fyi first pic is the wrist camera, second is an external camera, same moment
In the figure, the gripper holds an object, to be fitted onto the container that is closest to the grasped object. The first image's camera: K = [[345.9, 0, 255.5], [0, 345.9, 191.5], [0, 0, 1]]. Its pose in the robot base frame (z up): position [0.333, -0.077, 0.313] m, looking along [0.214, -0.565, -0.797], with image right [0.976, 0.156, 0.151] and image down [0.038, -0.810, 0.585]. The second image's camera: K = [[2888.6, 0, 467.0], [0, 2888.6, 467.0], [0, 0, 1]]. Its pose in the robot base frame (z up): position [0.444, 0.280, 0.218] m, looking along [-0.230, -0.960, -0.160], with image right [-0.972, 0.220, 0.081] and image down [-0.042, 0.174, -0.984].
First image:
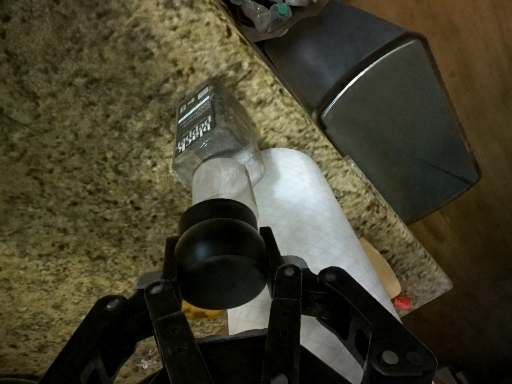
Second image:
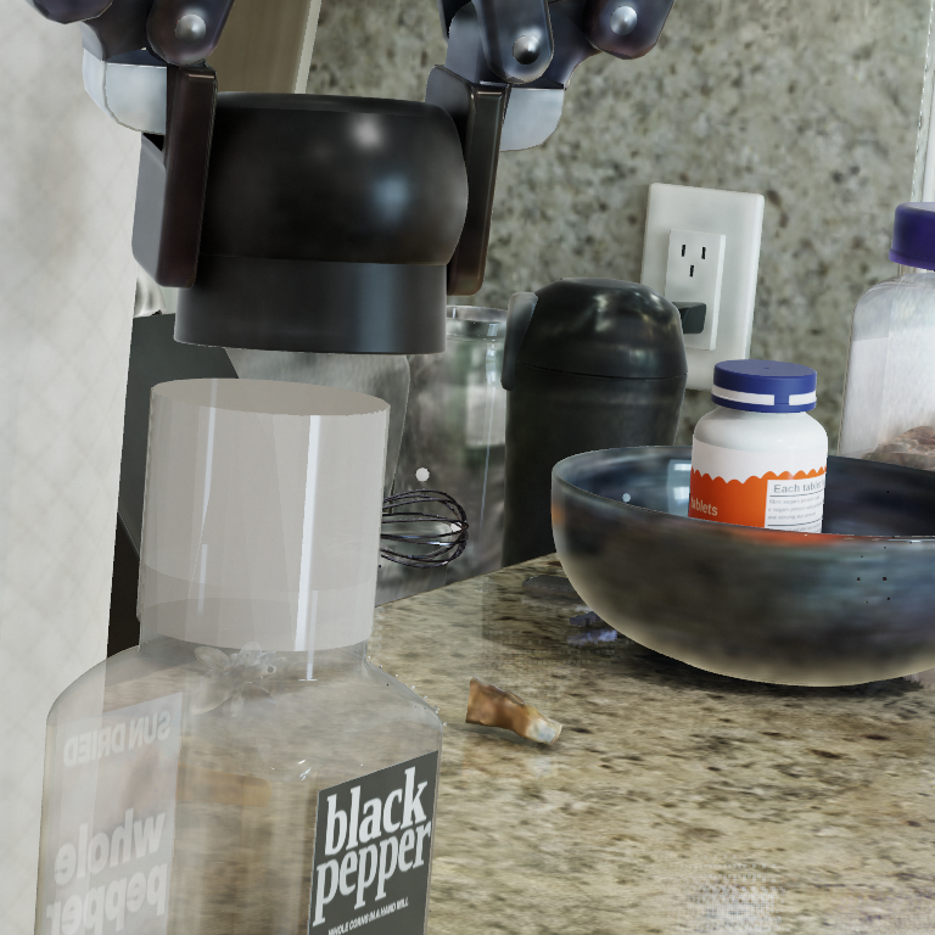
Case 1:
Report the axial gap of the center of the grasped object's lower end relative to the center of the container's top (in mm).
9.3 mm
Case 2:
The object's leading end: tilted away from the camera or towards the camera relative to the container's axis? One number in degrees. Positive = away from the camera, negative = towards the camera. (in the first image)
-4.7
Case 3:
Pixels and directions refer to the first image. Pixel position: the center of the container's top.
[226, 219]
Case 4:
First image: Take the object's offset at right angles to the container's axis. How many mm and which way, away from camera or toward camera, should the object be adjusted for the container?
2.3 mm away from the camera.
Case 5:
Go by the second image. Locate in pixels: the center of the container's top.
[271, 396]
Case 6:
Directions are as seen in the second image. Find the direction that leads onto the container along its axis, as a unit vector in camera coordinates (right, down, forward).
[-0.08, 0.98, 0.16]
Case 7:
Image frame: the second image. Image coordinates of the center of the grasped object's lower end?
[310, 346]
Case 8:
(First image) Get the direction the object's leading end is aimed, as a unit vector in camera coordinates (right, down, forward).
[-0.16, -0.65, 0.75]
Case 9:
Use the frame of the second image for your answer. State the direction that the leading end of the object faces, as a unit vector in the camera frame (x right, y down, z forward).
[-0.05, 1.00, 0.09]
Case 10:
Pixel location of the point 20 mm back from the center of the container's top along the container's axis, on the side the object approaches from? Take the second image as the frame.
[279, 283]
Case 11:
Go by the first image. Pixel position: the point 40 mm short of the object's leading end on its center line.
[223, 283]
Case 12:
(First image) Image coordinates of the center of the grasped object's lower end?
[217, 227]
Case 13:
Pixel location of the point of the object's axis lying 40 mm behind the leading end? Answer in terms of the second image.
[319, 116]
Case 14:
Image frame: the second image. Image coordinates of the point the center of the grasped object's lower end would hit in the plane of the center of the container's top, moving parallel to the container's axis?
[306, 398]
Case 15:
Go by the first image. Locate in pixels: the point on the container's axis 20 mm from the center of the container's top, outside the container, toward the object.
[229, 241]
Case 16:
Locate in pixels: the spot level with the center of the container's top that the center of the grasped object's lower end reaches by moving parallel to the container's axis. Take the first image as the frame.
[216, 217]
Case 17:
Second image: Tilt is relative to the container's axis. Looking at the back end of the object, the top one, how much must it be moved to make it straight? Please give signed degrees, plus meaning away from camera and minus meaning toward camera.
-4.3°
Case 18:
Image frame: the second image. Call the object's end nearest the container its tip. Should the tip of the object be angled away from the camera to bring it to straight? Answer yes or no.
yes
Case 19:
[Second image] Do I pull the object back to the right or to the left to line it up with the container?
left
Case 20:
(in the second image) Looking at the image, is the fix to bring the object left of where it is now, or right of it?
The fix is to bring it left.
